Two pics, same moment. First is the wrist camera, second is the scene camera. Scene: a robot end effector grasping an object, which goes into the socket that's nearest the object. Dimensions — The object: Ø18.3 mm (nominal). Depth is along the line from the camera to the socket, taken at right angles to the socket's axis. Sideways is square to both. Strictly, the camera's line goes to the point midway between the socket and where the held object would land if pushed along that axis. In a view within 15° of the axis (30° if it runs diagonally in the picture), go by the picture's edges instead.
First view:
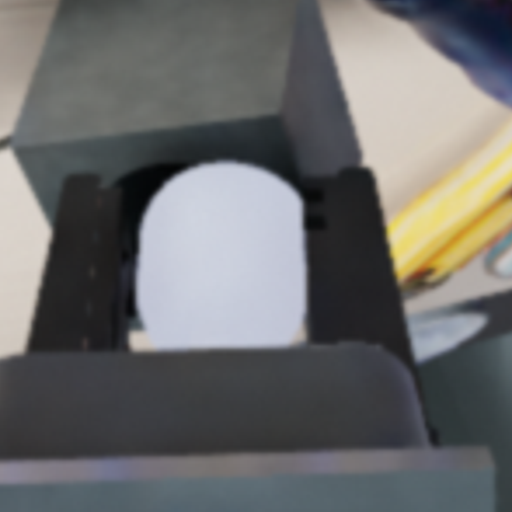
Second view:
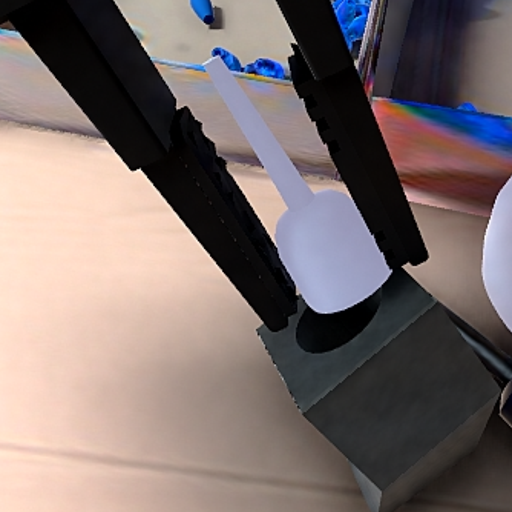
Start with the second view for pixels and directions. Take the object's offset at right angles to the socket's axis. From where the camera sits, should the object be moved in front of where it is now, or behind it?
in front

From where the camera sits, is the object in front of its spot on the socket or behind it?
behind

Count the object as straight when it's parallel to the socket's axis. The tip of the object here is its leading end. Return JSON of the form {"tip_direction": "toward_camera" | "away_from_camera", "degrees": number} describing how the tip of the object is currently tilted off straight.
{"tip_direction": "toward_camera", "degrees": 7}

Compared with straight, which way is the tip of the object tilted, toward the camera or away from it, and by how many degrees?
Toward the camera, 7°

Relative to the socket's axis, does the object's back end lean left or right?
Right

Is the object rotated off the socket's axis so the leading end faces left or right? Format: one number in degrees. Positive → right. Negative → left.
-6
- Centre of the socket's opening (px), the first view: (185, 227)
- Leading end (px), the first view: (228, 231)
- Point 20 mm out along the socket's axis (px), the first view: (154, 370)
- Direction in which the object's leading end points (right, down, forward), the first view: [0.01, -0.55, 0.84]
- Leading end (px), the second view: (352, 281)
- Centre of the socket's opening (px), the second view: (338, 312)
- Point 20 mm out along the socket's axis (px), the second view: (273, 237)
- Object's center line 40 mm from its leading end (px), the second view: (229, 88)
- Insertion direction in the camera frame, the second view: [0.47, 0.64, 0.61]
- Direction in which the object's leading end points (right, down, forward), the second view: [0.44, 0.75, 0.50]
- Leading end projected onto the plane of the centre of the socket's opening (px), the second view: (359, 290)
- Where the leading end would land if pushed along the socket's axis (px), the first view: (231, 214)

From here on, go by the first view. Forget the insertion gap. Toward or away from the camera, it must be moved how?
Away from the camera

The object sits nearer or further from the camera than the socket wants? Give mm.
Nearer, 3 mm.

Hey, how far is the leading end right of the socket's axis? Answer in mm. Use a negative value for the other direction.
5

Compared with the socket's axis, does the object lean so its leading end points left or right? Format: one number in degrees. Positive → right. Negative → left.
-3
